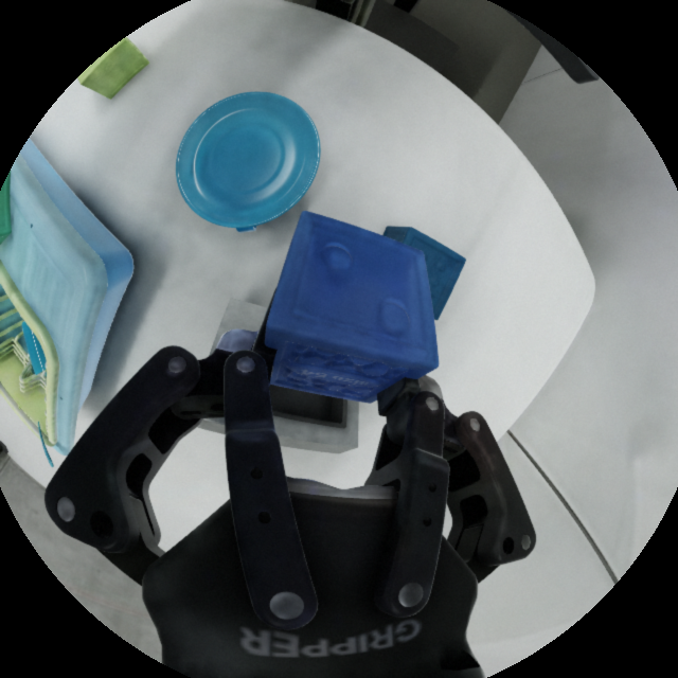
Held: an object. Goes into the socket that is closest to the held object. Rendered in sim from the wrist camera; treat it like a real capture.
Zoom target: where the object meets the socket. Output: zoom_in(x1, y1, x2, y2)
zoom_in(170, 220, 420, 470)
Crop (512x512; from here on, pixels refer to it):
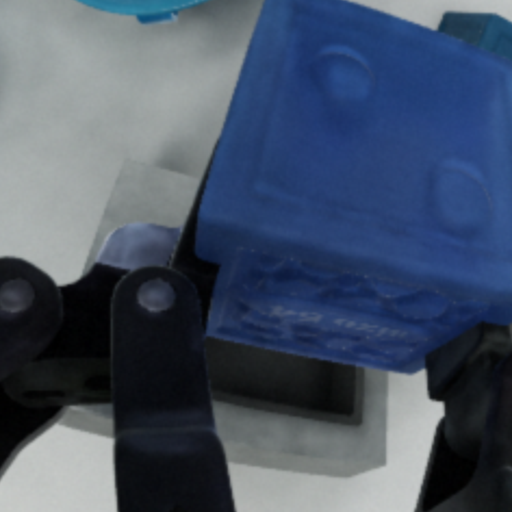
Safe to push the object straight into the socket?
Not yet. Swing the object's tail end 5 degrees right and 6 degrees up in the image, pivoting on its leading end. Move the object 1.1 mm right. Then slide it straight in.
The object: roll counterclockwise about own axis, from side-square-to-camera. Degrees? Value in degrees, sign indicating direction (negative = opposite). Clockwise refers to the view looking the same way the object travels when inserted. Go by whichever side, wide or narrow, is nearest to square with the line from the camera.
22
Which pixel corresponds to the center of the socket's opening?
(276, 316)
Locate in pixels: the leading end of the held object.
(317, 252)
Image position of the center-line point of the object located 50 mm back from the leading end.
(396, 126)
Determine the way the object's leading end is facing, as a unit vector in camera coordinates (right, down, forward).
[-0.31, 0.43, 0.85]
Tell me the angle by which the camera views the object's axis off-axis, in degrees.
29 degrees
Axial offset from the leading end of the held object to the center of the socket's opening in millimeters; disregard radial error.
40.4 mm
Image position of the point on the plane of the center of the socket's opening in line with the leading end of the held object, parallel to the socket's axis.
(272, 317)
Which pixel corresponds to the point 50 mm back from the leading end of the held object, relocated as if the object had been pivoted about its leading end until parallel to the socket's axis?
(416, 110)
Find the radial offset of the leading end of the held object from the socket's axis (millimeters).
1.2 mm
